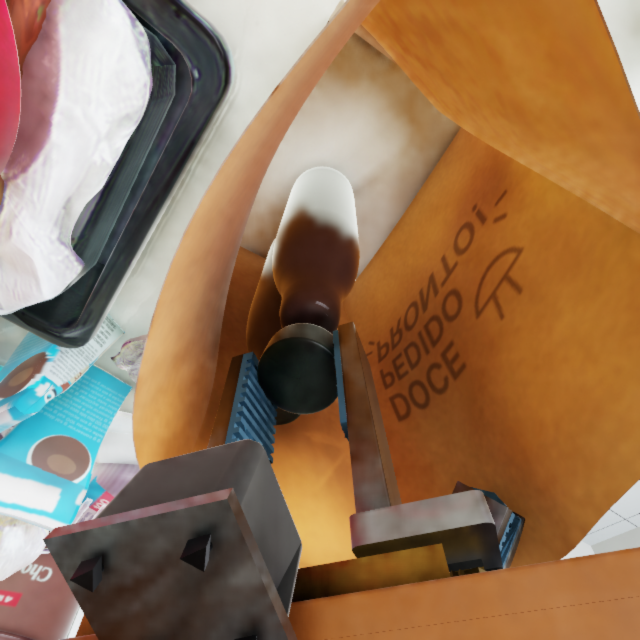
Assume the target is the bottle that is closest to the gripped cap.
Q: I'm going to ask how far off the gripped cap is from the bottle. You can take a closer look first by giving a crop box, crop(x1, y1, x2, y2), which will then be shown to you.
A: crop(240, 270, 390, 420)
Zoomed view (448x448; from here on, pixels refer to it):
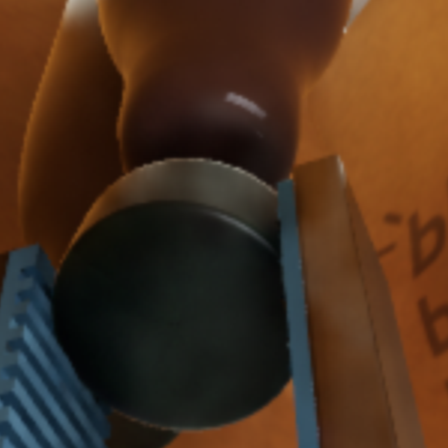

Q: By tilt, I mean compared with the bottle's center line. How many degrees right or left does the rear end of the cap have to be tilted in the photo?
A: 6° right.

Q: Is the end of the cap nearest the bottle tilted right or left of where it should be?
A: right

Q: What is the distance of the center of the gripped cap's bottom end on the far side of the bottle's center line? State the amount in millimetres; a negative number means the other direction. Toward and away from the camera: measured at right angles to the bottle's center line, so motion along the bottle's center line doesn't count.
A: 3.2

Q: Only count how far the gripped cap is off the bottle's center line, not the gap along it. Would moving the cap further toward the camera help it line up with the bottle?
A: Yes

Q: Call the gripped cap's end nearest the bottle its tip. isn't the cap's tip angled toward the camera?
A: no

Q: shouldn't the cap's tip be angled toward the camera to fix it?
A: yes
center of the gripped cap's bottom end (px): (194, 267)
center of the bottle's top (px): (206, 168)
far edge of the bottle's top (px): (200, 226)
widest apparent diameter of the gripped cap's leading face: 239 px
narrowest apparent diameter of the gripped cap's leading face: 210 px
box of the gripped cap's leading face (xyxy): [77, 156, 314, 370]
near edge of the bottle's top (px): (212, 106)
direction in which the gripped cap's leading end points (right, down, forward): [0.11, -0.36, 0.93]
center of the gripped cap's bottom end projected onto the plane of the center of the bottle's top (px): (202, 186)
